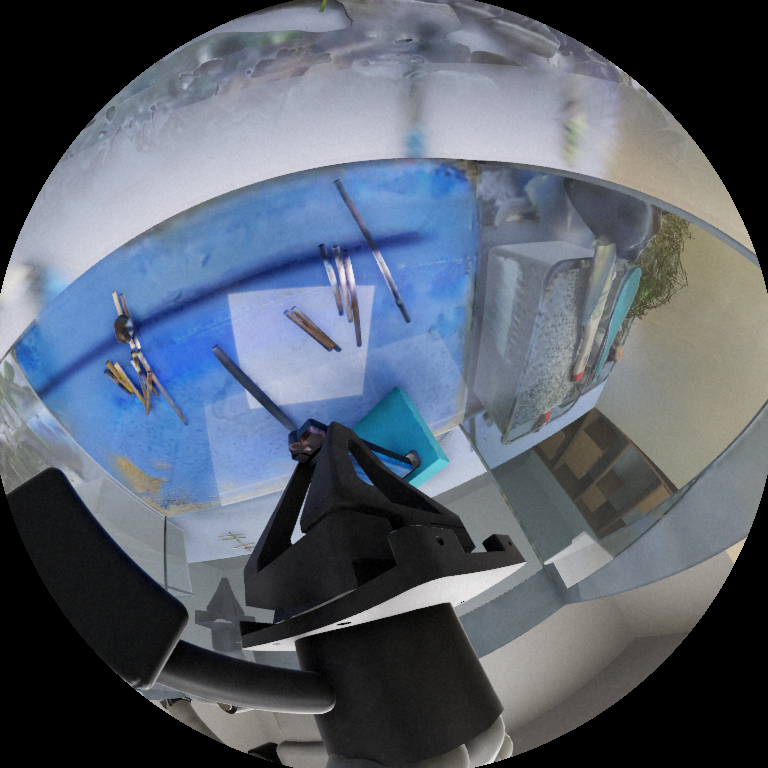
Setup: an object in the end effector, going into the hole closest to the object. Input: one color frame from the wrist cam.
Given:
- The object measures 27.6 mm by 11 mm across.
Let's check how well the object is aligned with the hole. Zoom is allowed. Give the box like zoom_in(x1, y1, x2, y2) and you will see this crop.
zoom_in(270, 390, 440, 560)
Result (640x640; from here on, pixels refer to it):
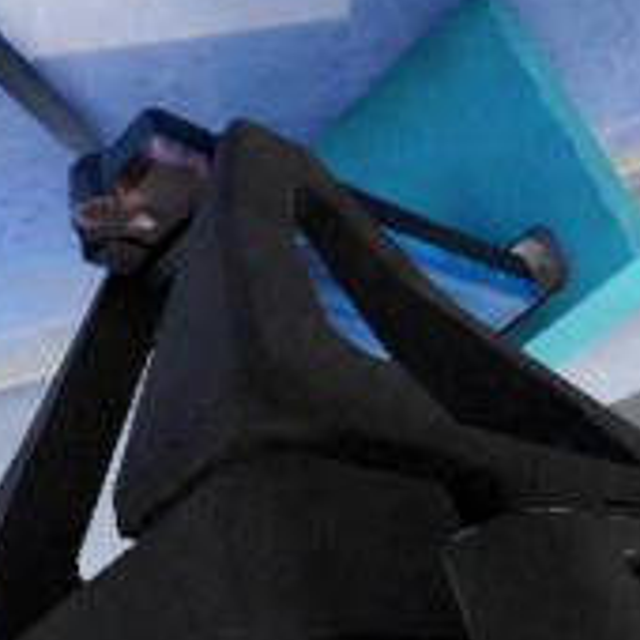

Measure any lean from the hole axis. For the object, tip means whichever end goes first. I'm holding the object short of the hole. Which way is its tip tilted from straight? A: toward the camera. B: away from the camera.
A

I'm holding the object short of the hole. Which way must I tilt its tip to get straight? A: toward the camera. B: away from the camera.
B

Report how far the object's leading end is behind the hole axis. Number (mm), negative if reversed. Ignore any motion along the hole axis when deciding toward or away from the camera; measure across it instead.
-0.4

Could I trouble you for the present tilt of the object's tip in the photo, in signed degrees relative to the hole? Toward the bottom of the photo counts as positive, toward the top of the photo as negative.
+2°

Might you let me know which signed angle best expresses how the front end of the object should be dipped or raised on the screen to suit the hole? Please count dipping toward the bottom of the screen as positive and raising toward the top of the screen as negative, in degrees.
-2°
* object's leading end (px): [487, 316]
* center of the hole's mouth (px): [492, 300]
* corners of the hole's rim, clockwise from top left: [430, 316], [535, 231], [561, 280], [451, 366]
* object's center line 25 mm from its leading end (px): [395, 286]
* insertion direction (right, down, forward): [0.64, 0.41, 0.65]
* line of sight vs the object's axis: 41°
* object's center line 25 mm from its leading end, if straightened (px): [399, 292]
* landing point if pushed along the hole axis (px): [489, 317]
